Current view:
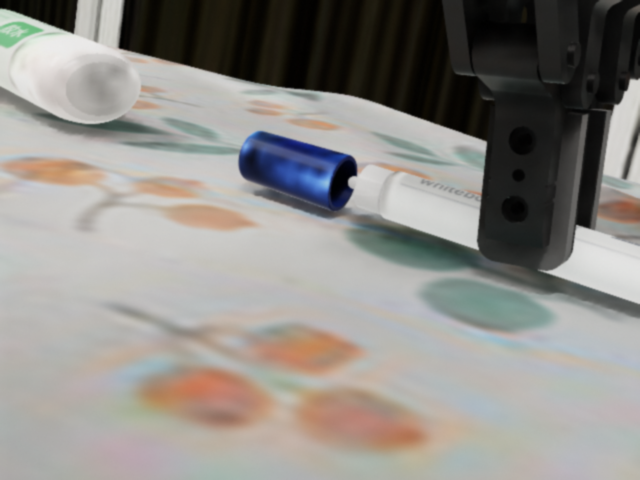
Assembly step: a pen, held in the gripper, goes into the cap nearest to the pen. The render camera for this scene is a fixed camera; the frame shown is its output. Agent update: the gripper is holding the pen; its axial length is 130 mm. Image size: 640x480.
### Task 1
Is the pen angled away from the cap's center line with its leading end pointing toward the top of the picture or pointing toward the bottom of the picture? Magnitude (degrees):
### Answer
0°
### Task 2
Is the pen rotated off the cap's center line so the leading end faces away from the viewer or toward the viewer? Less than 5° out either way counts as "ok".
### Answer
ok
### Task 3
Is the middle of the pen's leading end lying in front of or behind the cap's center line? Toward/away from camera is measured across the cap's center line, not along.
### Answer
Behind
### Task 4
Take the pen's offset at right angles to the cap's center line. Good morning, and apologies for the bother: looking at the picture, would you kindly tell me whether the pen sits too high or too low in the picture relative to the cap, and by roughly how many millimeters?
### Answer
Too high, by 1.3 mm
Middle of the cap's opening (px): (343, 183)
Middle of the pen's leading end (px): (348, 180)
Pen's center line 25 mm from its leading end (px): (428, 206)
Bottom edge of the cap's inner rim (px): (335, 207)
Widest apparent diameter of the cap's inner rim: 49 px
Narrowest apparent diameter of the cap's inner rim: 22 px
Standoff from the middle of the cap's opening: 0.9 mm
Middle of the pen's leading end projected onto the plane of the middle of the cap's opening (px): (346, 179)
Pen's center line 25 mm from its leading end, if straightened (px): (429, 205)
